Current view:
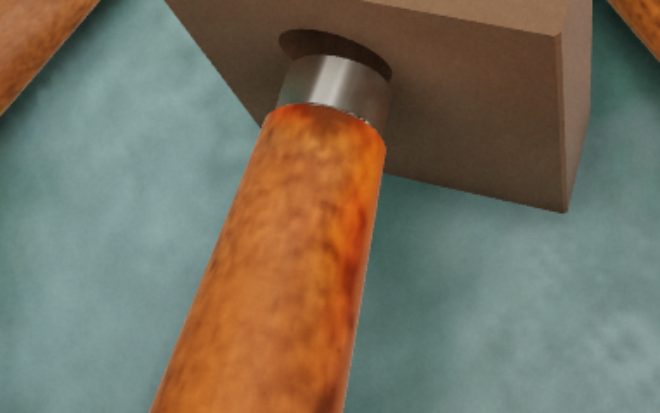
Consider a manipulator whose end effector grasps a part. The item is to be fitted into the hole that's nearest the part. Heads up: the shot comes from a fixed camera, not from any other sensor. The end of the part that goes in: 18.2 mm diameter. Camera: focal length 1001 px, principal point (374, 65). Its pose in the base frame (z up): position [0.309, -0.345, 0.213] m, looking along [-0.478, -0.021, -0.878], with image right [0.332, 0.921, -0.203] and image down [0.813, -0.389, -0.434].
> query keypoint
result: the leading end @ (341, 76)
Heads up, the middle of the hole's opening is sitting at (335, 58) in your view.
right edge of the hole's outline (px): (391, 78)
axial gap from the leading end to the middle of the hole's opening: 3 mm
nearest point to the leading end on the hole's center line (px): (329, 73)
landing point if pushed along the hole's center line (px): (347, 61)
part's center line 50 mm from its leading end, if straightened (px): (236, 384)
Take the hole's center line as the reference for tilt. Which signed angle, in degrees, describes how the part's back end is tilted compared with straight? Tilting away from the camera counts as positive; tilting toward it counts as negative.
-8°
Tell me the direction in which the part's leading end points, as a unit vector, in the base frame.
[-0.85, 0.52, -0.12]
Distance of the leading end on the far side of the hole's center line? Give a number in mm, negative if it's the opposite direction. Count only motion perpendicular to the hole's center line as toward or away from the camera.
-1
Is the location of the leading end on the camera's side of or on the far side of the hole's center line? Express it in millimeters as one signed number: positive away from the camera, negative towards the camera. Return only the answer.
-1
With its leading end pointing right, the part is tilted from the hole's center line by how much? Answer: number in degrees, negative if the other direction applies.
-3
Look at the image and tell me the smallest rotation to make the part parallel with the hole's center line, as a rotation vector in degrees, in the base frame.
[4, 5, -6]
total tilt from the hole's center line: 9 deg
